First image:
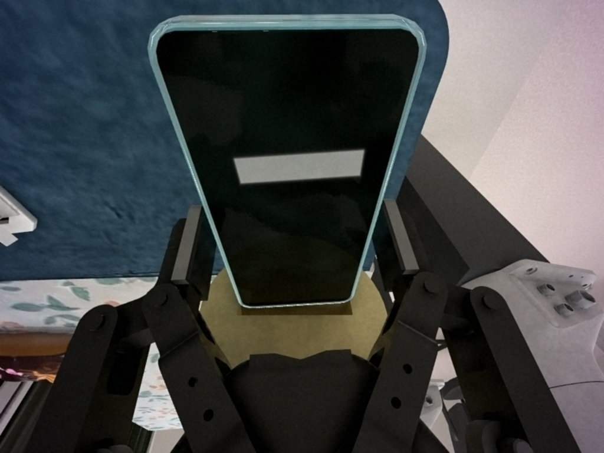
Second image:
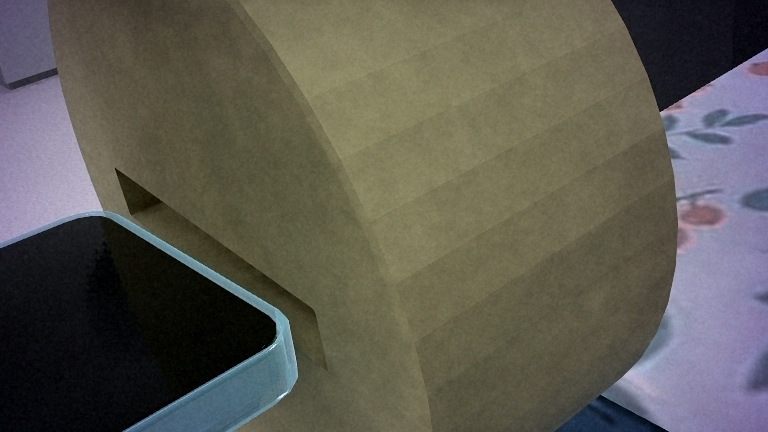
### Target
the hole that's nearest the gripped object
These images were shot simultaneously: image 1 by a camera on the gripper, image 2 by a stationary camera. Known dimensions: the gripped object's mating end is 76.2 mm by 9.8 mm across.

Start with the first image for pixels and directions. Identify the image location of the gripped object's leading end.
(296, 299)

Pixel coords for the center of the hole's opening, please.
(295, 306)

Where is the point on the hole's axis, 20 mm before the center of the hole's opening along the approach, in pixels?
(297, 290)

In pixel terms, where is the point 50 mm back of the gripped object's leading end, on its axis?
(295, 255)

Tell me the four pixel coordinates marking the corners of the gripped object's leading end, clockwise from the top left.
(248, 295), (343, 290), (345, 303), (247, 308)

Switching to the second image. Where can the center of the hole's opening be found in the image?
(203, 253)

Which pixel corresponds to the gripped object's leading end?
(193, 276)

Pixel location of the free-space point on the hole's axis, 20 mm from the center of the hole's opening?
(104, 301)

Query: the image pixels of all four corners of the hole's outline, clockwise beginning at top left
(114, 166), (314, 310), (328, 372), (130, 215)

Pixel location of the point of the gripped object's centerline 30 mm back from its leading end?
(41, 350)

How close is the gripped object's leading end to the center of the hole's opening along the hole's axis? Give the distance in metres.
0.0030 m

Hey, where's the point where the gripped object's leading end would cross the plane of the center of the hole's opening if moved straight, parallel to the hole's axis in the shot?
(207, 269)

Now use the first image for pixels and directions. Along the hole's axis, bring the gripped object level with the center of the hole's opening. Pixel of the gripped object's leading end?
(296, 301)

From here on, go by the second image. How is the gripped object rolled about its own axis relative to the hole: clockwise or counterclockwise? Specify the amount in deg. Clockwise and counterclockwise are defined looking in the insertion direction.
counterclockwise, 1°

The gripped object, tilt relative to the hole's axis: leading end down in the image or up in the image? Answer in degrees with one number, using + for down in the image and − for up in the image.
1

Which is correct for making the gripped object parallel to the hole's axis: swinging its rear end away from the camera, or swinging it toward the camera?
away

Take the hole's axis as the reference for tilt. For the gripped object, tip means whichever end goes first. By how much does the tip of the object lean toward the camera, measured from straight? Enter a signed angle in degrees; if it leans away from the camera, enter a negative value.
-5°

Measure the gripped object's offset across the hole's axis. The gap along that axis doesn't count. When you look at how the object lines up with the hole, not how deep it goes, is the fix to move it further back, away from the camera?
No

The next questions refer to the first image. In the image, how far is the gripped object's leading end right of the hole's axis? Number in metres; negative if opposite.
0.0002
